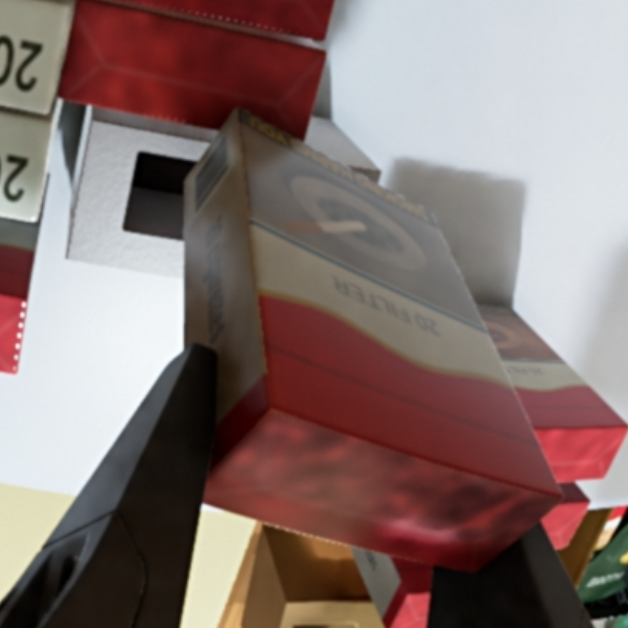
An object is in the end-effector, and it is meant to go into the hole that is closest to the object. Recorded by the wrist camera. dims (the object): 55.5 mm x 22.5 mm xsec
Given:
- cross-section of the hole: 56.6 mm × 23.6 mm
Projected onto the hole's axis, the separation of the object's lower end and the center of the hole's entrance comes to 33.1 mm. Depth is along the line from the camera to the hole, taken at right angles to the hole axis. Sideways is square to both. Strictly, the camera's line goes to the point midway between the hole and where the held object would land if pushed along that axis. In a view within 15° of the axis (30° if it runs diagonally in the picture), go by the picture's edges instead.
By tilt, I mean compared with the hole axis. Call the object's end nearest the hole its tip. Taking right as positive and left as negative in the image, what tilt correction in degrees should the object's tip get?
-10°

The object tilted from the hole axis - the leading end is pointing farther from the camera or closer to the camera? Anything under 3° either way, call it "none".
Closer

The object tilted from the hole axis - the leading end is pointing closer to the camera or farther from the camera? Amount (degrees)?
Closer, 7°

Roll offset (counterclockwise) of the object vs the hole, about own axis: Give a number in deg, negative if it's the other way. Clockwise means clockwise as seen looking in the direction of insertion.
-18

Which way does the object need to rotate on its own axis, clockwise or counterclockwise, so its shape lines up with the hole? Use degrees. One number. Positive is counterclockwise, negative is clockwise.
18

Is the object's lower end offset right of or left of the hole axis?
Right

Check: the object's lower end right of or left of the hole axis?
Right

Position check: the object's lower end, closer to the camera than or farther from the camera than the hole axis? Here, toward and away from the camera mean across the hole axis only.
Closer
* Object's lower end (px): x=312, y=198
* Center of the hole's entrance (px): x=231, y=208
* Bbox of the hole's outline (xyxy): [121, 149, 340, 260]
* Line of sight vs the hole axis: 24°
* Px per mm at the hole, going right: 3.7
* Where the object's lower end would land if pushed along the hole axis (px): x=282, y=153
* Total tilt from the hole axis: 12°
